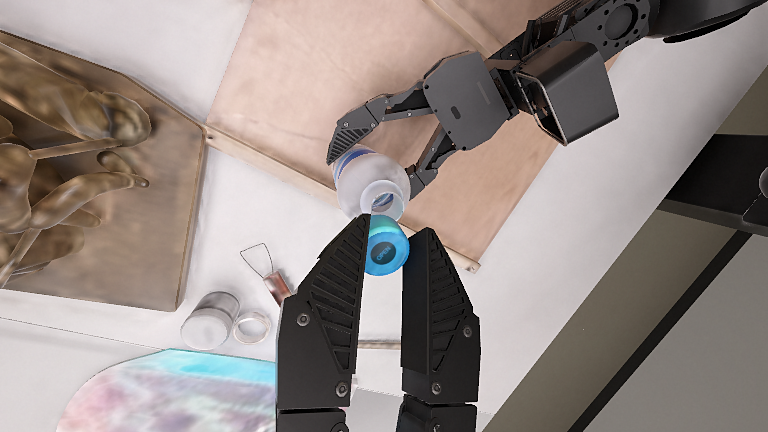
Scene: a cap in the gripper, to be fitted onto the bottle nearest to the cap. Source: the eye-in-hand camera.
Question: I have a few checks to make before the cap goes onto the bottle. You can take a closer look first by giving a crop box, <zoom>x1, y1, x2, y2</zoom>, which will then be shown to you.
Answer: <zoom>320, 170, 450, 300</zoom>
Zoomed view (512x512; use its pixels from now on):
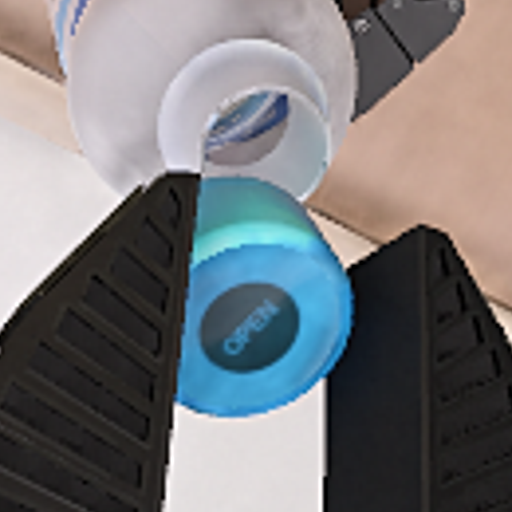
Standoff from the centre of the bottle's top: 30.2 mm

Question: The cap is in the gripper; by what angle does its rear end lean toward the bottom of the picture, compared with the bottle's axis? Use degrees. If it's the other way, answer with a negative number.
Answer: +4

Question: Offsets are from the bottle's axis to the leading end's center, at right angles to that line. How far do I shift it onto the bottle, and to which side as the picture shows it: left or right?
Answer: 13.7 mm to the right

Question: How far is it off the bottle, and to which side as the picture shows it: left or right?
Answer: 13.7 mm to the left
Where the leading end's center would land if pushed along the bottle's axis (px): (189, 201)
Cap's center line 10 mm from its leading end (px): (237, 302)
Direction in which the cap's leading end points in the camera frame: [-0.25, -0.38, 0.89]

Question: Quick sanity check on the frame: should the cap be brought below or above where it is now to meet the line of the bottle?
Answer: Above

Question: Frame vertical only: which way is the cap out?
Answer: Toward the bottom
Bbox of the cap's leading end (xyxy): [118, 174, 320, 359]
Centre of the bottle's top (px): (264, 150)
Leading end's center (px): (222, 270)
